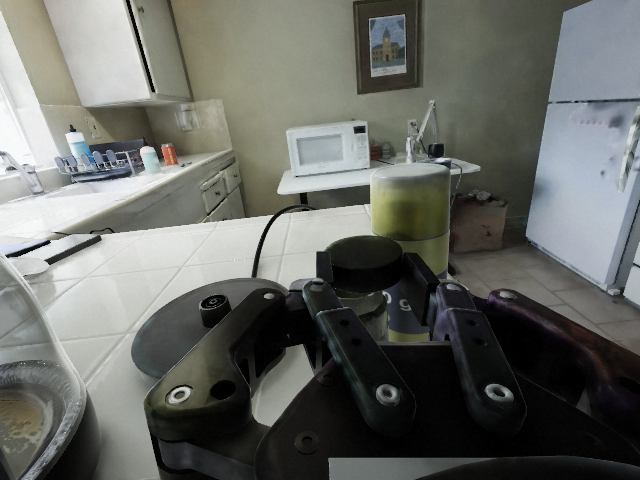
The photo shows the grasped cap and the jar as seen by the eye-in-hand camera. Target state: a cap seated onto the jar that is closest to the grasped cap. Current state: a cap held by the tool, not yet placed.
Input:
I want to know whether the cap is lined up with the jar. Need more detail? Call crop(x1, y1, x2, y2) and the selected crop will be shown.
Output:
crop(310, 170, 490, 350)
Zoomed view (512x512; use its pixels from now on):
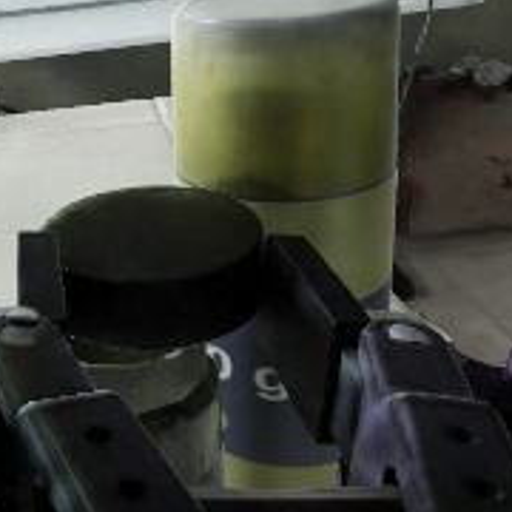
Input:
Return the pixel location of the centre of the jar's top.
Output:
(119,320)
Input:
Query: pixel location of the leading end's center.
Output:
(151,292)
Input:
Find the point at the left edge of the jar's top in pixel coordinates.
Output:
(32,325)
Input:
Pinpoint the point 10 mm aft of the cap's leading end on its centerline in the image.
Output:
(148,247)
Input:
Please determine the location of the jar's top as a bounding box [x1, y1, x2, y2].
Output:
[33, 279, 205, 368]
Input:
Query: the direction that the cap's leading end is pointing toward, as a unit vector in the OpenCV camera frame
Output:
[0.12, 0.91, 0.40]
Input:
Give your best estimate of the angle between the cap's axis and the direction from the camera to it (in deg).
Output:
60.0
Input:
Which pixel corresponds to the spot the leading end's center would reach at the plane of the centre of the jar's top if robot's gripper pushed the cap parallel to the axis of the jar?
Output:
(155,348)
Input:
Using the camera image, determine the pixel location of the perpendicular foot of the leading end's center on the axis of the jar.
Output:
(115,266)
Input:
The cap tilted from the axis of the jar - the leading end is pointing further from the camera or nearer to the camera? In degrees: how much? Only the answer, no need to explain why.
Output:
1.2° further
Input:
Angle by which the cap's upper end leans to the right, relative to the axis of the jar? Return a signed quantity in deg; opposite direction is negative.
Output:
-0.2
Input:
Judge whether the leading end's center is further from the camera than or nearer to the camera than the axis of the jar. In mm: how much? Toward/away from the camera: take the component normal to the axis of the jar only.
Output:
12 mm nearer
